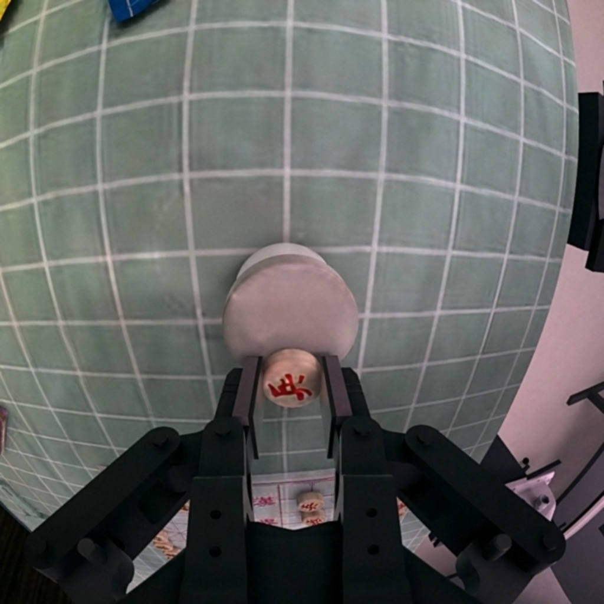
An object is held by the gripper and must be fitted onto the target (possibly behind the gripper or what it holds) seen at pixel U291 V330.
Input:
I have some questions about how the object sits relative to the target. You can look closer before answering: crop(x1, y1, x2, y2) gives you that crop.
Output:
crop(170, 220, 440, 490)
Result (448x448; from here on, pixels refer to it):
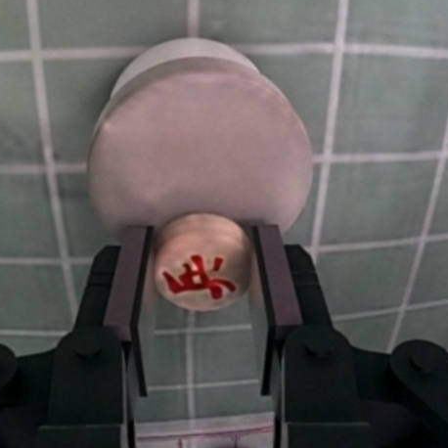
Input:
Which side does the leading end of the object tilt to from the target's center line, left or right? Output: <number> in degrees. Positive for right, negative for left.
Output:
+5
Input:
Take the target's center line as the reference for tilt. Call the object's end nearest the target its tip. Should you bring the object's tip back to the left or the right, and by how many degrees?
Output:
The left, 5°
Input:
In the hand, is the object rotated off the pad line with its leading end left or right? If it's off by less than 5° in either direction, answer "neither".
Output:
neither
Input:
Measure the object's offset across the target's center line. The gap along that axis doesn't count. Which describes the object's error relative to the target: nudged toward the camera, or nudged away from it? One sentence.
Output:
It's nudged away from the camera.
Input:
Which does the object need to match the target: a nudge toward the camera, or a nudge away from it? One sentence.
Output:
It needs a nudge toward the camera.
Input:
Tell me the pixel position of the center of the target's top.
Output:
[202, 184]
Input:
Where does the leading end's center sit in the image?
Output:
[202, 251]
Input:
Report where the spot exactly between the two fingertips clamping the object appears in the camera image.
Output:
[202, 271]
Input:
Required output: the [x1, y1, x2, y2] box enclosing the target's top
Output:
[88, 74, 313, 272]
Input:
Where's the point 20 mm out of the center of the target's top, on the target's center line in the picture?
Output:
[210, 231]
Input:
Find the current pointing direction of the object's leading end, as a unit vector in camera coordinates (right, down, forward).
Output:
[-0.03, -0.42, 0.91]
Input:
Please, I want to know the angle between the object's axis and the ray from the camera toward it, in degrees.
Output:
38
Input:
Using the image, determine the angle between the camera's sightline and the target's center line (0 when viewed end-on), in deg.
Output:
30
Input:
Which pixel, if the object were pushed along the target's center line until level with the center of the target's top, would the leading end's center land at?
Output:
[202, 247]
